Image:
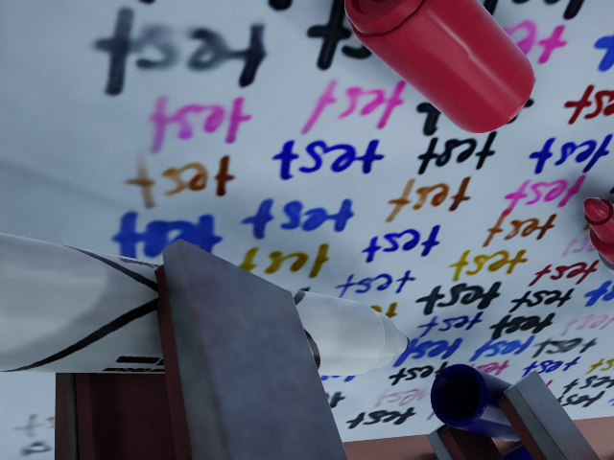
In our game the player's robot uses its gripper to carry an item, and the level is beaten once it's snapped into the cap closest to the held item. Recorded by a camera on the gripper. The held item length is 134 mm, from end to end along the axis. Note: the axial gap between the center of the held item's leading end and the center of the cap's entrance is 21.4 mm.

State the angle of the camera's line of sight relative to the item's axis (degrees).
26 deg
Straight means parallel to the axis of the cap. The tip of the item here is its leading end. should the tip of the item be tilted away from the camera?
no
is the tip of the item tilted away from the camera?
yes
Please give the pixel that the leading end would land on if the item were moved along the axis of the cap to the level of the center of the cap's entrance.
[452, 361]
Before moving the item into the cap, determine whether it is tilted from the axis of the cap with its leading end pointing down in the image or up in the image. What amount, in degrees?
Up, 7 deg
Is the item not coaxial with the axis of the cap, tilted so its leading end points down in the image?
No
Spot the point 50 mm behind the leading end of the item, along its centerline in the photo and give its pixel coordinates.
[291, 331]
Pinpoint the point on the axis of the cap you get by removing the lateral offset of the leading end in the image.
[411, 379]
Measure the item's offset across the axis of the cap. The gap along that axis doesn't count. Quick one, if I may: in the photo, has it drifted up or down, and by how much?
Up, 7.6 mm
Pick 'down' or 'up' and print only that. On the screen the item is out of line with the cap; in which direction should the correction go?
down
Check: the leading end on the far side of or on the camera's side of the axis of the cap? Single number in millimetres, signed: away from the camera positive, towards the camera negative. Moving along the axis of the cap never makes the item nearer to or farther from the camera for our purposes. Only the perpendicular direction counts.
4.5
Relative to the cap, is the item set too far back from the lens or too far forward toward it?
Too far back from the lens, 4.5 mm.
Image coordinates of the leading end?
[407, 343]
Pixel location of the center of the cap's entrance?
[456, 394]
